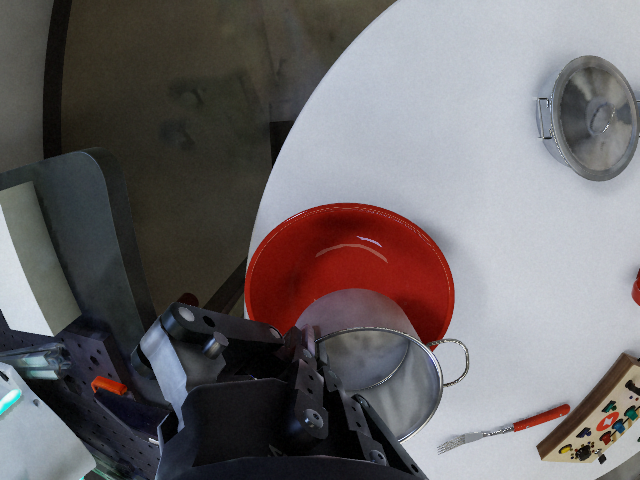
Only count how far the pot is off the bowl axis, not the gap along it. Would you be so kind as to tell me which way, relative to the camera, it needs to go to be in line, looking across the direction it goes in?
Toward the camera

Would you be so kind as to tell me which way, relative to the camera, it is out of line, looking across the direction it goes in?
Away from the camera

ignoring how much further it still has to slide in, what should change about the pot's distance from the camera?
make it closer

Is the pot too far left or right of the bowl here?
right

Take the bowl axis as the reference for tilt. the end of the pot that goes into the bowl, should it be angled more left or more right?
right

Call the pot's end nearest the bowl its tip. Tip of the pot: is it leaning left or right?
Left.

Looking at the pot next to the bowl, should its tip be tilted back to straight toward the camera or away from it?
Its tip should be tilted back toward the camera.

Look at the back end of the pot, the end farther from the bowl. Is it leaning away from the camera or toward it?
Toward it
